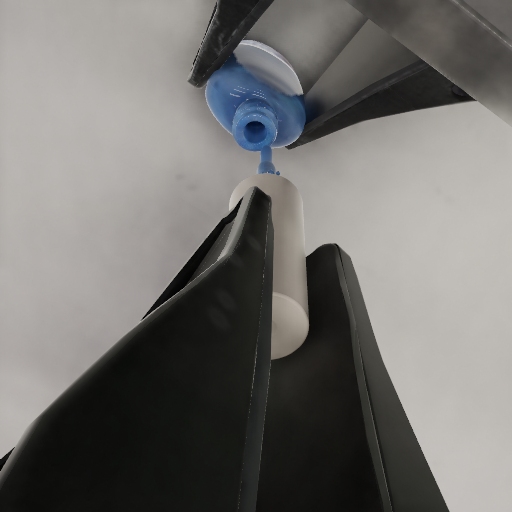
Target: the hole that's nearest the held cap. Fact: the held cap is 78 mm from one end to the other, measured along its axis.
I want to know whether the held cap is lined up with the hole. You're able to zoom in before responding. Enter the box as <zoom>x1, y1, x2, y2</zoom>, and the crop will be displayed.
<zoom>220, 100, 320, 200</zoom>
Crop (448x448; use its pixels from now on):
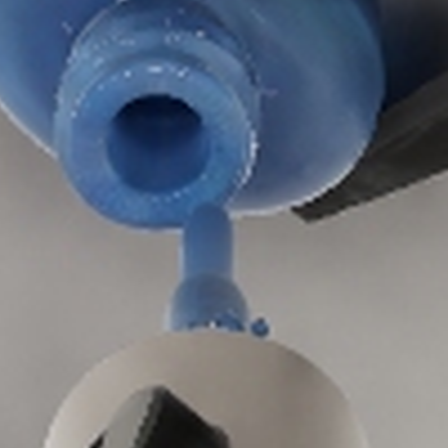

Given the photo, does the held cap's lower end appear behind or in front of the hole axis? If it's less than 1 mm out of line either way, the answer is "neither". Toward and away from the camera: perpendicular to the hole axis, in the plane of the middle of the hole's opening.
Behind

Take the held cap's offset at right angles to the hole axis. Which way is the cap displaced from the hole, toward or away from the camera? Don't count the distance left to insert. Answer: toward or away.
away

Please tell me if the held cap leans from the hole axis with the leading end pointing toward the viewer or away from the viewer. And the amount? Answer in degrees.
0 degrees

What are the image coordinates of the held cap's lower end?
[208, 212]

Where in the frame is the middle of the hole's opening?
[157, 146]

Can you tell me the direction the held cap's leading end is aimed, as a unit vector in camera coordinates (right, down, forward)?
[0.02, -0.54, 0.84]

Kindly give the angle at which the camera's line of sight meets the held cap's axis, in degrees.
23 degrees

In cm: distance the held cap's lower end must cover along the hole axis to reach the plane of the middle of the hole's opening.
0.17 cm

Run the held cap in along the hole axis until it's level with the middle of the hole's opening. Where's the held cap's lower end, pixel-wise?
[208, 201]

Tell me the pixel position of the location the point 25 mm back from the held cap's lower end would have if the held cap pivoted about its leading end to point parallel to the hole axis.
[206, 395]
